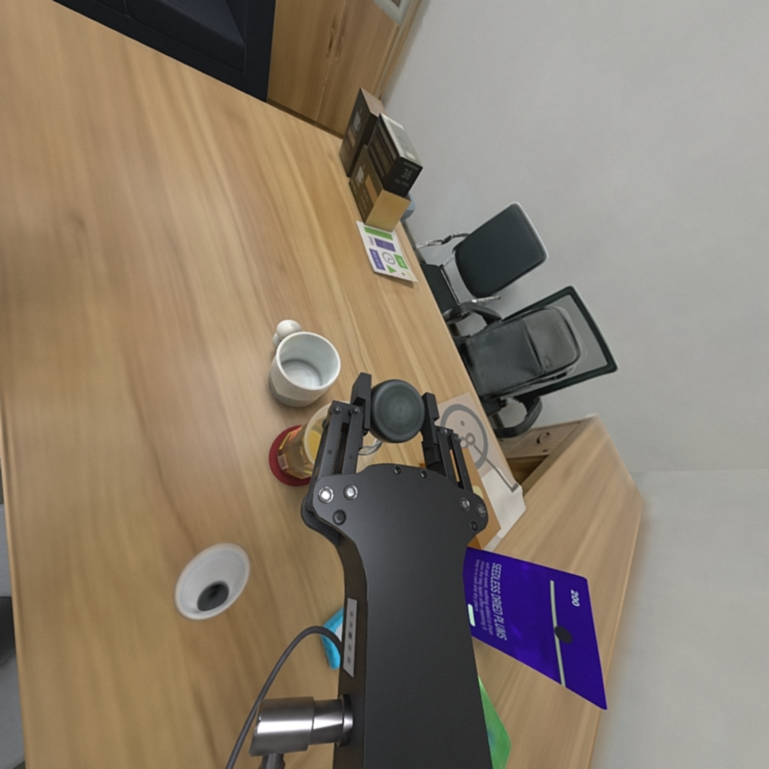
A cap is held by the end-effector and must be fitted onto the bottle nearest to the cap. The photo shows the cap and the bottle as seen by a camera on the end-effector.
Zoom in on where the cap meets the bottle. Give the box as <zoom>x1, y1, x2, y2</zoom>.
<zoom>320, 330, 440, 450</zoom>
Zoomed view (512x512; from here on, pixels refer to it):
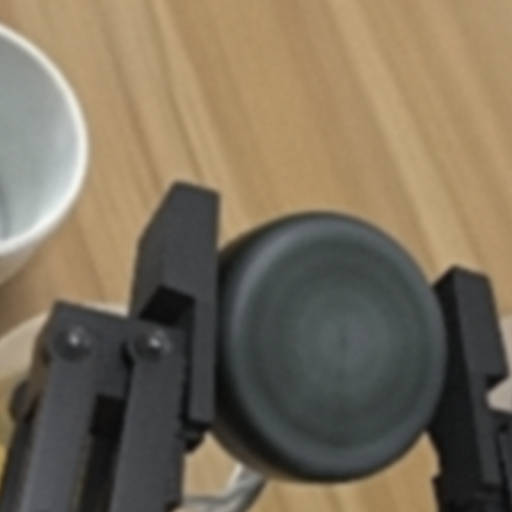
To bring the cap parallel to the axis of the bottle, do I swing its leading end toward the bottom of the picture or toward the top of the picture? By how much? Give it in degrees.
down, 6°
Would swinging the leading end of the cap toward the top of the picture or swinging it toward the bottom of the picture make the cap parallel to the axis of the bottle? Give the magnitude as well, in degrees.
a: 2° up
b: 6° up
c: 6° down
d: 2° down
c
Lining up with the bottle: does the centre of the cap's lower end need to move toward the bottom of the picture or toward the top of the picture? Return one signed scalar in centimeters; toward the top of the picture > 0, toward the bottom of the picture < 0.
-0.3
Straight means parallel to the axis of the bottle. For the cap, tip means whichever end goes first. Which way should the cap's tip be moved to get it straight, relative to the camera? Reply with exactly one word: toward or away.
toward
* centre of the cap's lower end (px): (302, 349)
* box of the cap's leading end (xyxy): [179, 221, 412, 484]
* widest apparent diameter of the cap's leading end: 264 px
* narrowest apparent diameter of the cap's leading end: 230 px
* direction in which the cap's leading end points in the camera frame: [-0.44, 0.19, 0.88]
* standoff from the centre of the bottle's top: 3.7 cm
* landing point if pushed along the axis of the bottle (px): (196, 396)
